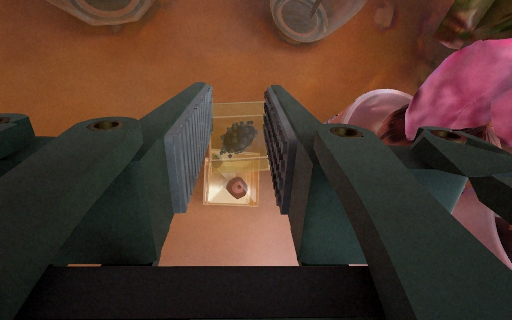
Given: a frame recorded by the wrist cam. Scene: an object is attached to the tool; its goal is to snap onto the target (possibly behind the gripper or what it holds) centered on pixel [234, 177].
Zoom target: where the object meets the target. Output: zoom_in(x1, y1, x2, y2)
zoom_in(150, 20, 340, 210)
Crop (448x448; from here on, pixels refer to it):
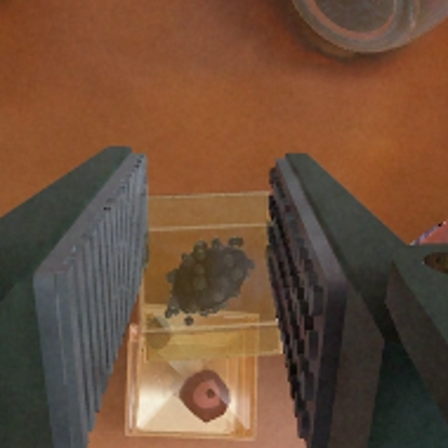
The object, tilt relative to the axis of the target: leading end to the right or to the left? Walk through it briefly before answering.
Leading end at (209, 290)
10 mm back along its center line: (208, 270)
If it were straight, that would be at (218, 277)
The difference has a component of 9.4 px to the left
At about 4.85 px/mm, that's 9.4 / 4.85 = 1.9 mm
Its tail end leans asin(1.9 / 10) = 11° that way, so its leading end points to the right
Final answer: right
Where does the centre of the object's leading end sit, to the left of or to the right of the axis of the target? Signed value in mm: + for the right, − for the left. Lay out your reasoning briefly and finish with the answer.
Leading end at (209, 290), target at (198, 371)
Gap along the axis ≈ 16.8 mm
Pushed straight on, it lands at (196, 308)
Its miss has a component of 3.6 px to the left
Scale that way ≈ 4.07 px/mm
Offset = 3.6 / 4.07 = 0.9 mm
Final answer: -0.9
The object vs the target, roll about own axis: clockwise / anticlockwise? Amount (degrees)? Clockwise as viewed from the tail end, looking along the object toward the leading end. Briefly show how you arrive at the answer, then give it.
Across its leading end, its midline runs from (141, 294) to (275, 286)
Matched to the target, that would run from (141, 288) to (276, 292)
So it's rolled about 6° anticlockwise
Final answer: anticlockwise, 6°
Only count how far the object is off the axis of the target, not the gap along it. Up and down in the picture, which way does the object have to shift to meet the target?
Down
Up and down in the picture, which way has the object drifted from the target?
Up
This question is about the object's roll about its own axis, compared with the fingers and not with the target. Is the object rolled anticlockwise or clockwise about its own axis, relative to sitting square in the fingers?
anticlockwise
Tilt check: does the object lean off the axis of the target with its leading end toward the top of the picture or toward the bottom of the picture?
down
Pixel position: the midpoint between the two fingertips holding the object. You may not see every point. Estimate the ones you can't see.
(207, 212)
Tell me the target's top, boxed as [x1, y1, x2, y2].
[131, 301, 260, 441]
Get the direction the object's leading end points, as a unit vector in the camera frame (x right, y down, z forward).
[-0.06, 0.34, 0.94]
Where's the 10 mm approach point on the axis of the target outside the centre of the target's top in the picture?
(206, 365)
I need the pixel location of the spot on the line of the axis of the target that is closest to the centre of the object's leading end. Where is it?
(212, 361)
